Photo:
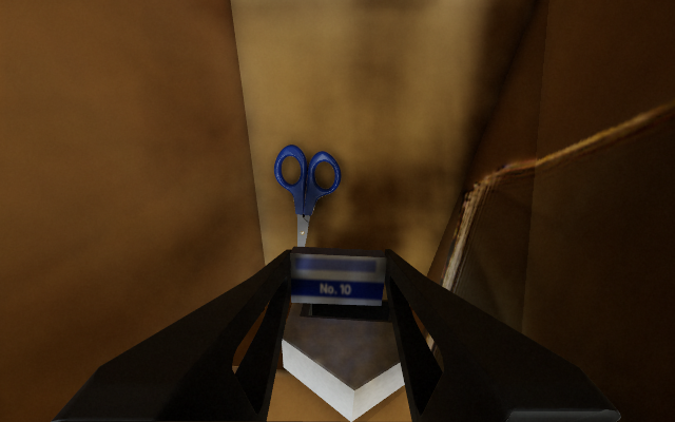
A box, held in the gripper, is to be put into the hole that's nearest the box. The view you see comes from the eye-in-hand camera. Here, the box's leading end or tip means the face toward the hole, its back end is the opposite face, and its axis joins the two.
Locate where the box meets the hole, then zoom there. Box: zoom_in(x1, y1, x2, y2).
zoom_in(240, 130, 490, 380)
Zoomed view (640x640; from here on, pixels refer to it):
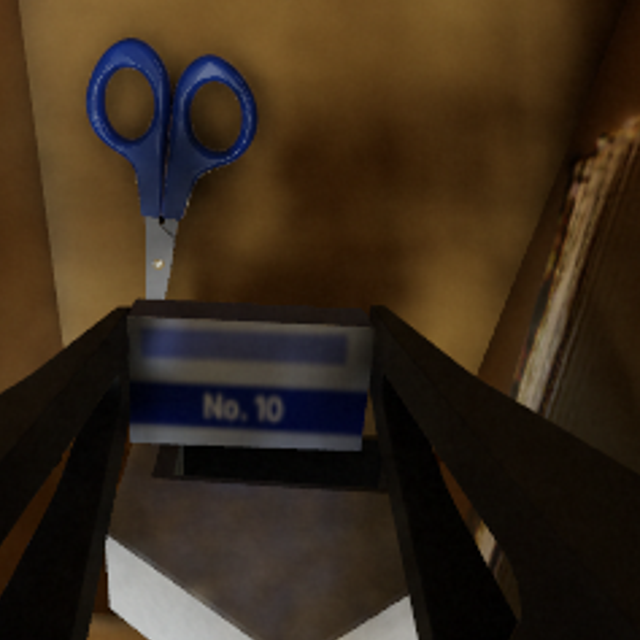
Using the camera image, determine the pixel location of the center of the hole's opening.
[284, 457]
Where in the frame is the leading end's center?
[245, 431]
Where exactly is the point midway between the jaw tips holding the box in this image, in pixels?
[250, 327]
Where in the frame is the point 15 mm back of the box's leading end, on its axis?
[248, 366]
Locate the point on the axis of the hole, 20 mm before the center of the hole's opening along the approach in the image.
[289, 389]
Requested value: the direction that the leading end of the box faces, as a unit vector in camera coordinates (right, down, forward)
[-0.05, 0.99, 0.11]
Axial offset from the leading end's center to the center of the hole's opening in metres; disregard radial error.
0.013 m
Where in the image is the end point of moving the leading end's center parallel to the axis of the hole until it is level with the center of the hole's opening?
[243, 476]
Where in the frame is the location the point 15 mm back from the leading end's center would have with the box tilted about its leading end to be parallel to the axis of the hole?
[248, 375]
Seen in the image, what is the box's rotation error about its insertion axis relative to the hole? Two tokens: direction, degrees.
anticlockwise 2
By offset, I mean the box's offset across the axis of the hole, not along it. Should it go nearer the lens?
No
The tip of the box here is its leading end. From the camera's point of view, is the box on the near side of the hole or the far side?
The near side.
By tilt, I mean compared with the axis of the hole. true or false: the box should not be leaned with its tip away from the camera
false
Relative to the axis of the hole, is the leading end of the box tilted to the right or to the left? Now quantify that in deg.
1° right
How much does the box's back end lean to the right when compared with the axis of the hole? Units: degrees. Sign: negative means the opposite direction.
-1
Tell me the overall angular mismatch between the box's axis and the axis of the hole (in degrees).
14
